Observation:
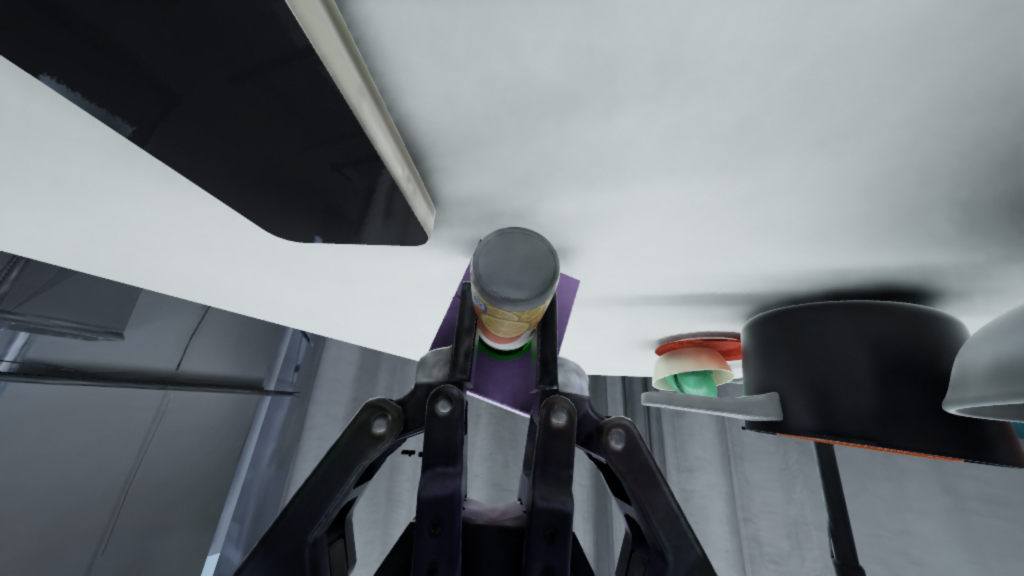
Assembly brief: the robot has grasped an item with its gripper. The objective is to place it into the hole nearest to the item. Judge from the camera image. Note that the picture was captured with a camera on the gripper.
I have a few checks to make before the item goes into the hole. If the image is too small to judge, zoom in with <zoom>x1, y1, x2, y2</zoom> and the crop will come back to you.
<zoom>420, 200, 600, 380</zoom>
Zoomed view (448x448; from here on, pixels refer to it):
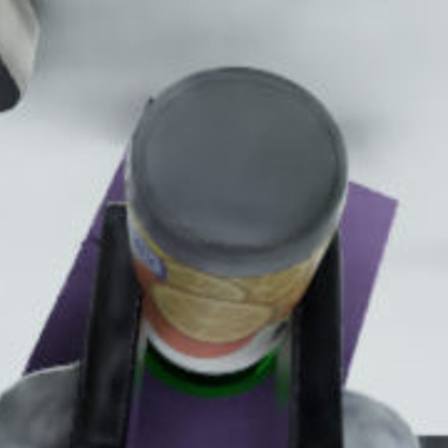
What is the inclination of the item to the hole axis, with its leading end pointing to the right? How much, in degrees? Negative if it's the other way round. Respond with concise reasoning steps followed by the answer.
Leading end at [213, 300]
50 mm back along its center line: [240, 158]
If it were straight, that would be at [285, 199]
The difference has a component of 42.9 px to the left
At about 8.22 px/mm, that's 42.9 / 8.22 = 5.2 mm
Its tail end leans asin(5.2 / 50) = 6° that way, so its leading end points to the right
Answer: +6
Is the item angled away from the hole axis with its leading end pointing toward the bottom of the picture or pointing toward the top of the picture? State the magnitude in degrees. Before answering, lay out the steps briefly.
Leading end at [213, 300]
50 mm back along its center line: [240, 158]
If it were straight, that would be at [285, 199]
The difference has a component of 39.4 px toward the top of the picture
At about 7.75 px/mm, that's 39.4 / 7.75 = 5.1 mm
Its tail end leans asin(5.1 / 50) = 6° that way, so its leading end points toward the bottom of the picture
Answer: down, 6°
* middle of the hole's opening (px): [211, 308]
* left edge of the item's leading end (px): [137, 299]
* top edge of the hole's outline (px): [212, 235]
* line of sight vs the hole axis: 16°
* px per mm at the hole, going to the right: 5.3
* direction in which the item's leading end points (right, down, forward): [-0.08, 0.44, 0.90]
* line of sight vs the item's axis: 20°
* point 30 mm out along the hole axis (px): [245, 262]
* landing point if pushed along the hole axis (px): [207, 308]
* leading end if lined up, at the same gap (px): [217, 300]
